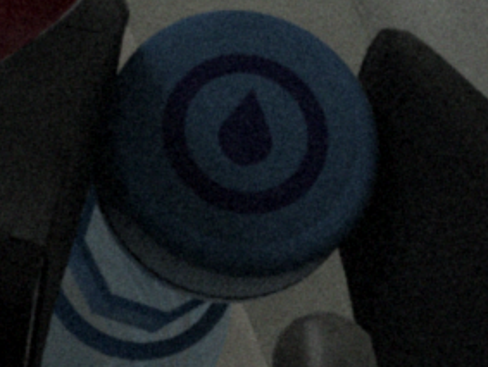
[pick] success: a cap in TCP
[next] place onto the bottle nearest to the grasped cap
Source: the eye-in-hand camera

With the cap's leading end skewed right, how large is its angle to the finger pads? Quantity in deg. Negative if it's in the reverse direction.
0
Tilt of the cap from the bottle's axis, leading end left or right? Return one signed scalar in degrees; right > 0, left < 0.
8
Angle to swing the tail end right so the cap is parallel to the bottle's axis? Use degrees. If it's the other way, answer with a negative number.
8
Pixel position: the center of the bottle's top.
(159, 233)
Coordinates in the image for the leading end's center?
(224, 169)
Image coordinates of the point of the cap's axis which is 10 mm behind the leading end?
(240, 141)
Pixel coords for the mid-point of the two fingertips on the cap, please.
(229, 88)
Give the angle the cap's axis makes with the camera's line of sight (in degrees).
21°
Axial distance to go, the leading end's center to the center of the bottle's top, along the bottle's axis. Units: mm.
32 mm
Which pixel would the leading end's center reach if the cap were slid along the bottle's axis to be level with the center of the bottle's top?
(158, 231)
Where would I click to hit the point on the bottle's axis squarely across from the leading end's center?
(226, 171)
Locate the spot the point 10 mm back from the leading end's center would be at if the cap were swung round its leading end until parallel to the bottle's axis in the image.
(252, 142)
